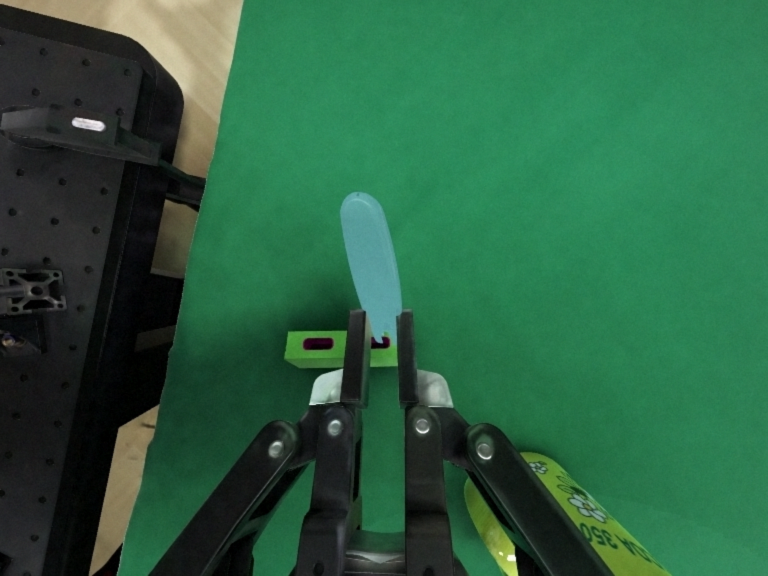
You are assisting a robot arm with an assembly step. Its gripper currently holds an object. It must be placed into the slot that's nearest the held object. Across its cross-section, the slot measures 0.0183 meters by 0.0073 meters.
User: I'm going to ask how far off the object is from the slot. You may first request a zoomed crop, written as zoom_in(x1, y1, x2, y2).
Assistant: zoom_in(340, 290, 440, 390)
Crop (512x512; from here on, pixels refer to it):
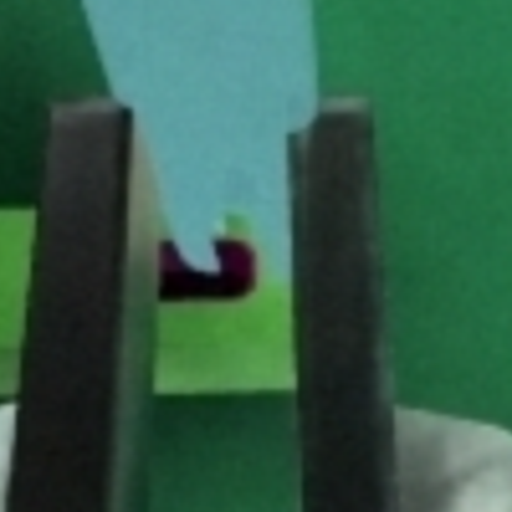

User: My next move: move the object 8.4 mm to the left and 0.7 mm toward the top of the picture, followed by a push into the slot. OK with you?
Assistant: Not yet. Tilt the object's back end 5 deg to the right, pivoting on its leading end. Twist it 11 deg anticlockwise, as seen from its back end. Then make that move, and guide it straight in.

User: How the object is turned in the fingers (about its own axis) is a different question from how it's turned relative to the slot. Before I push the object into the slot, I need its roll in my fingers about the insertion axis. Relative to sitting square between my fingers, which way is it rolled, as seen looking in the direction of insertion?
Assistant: Clockwise

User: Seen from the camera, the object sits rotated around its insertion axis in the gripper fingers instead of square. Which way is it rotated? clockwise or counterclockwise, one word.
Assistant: clockwise
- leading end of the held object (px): (248, 253)
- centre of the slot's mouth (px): (179, 270)
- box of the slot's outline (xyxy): [108, 241, 251, 299]
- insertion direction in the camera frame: [-0.02, 0.45, 0.89]
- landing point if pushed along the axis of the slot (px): (245, 276)
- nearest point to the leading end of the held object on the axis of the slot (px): (178, 247)
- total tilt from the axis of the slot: 5 deg
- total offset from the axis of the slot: 8.4 mm
